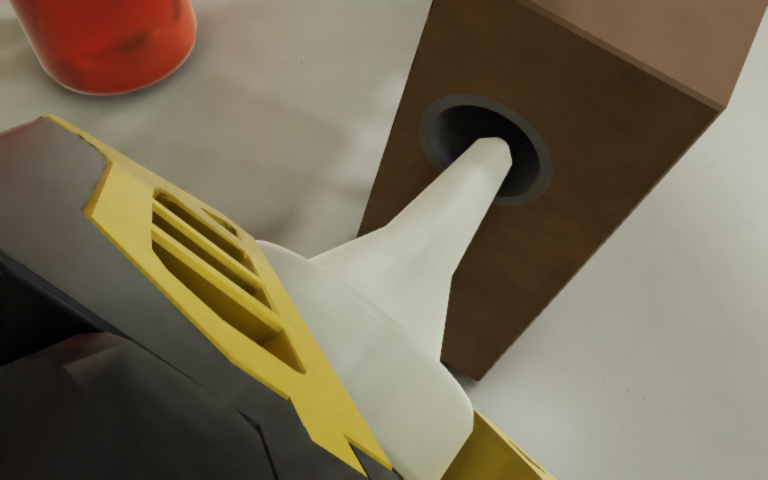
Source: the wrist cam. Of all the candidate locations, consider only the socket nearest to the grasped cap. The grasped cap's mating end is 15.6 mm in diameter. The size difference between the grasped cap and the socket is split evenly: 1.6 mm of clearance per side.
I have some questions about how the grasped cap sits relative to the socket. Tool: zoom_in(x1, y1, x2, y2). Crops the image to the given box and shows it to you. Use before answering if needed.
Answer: zoom_in(170, 10, 580, 420)
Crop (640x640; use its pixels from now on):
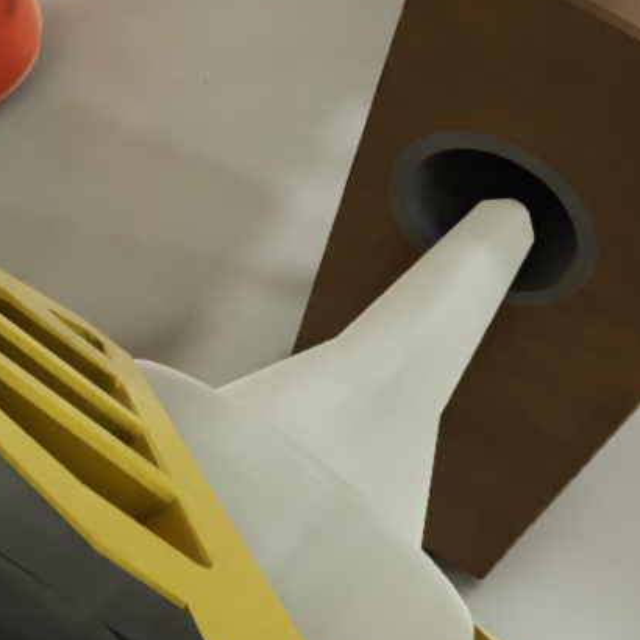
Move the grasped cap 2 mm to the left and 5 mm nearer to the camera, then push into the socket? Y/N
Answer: No. That move goes the wrong way. Tilt the grasped cap's tail end 4.6 degrees to the right and 12.2 degrees nearer to the camera, pivoting on its leading end. Shift the grasped cap 2 mm to the left and 5 mm further from the camera. Then push it straight in.
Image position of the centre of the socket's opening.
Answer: [489, 223]
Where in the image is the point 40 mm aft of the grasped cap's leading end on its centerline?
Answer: [269, 532]
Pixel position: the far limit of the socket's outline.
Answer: [458, 272]
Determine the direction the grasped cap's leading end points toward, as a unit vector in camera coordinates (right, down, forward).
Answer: [0.59, -0.74, 0.32]
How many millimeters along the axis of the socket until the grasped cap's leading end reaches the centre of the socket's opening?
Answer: 1 mm
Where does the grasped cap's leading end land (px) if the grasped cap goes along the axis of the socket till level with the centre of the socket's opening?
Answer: [519, 205]
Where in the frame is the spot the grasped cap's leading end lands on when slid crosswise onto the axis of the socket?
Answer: [486, 227]
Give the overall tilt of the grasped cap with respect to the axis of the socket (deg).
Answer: 13.0 degrees
